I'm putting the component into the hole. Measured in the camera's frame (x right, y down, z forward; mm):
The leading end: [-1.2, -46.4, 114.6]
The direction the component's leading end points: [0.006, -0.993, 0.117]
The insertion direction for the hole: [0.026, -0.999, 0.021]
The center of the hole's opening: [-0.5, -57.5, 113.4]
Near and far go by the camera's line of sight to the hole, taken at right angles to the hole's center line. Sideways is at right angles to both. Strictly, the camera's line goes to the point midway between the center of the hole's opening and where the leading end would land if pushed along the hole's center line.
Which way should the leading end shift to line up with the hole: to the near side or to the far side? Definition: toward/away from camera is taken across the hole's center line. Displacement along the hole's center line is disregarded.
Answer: Near side
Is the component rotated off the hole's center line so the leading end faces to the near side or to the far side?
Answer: Far side
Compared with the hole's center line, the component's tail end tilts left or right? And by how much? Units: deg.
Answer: Right, 1°
